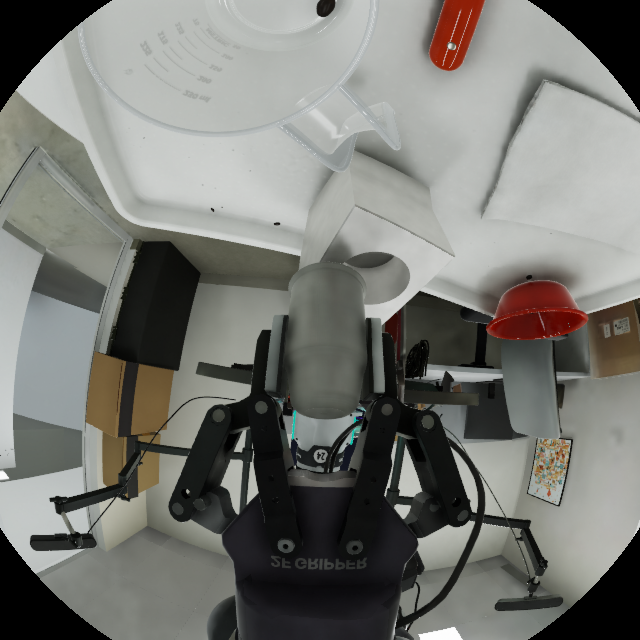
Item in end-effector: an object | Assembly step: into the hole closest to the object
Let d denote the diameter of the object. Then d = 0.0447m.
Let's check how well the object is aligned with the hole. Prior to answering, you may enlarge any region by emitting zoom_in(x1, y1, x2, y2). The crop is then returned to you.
zoom_in(180, 200, 450, 470)
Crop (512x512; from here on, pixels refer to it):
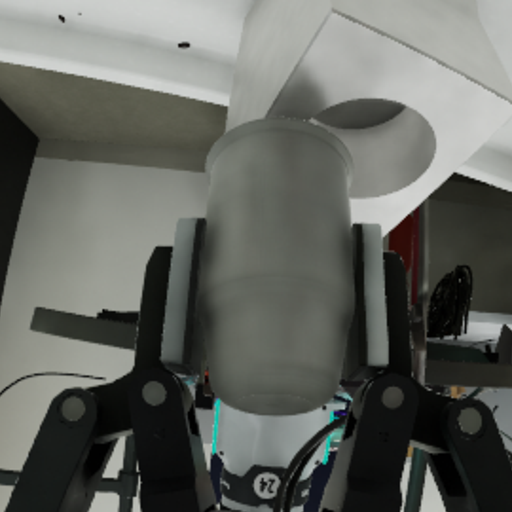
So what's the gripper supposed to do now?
Move the object 27.5 mm right and 9.1 mm away from the camera. Then push it straight in.
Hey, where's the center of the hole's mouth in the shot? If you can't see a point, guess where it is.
[365, 153]
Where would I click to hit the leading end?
[279, 169]
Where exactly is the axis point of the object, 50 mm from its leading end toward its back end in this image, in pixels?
[276, 318]
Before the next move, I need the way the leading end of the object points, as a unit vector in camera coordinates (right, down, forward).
[0.03, -0.80, 0.60]
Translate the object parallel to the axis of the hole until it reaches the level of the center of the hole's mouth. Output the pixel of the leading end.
[280, 138]
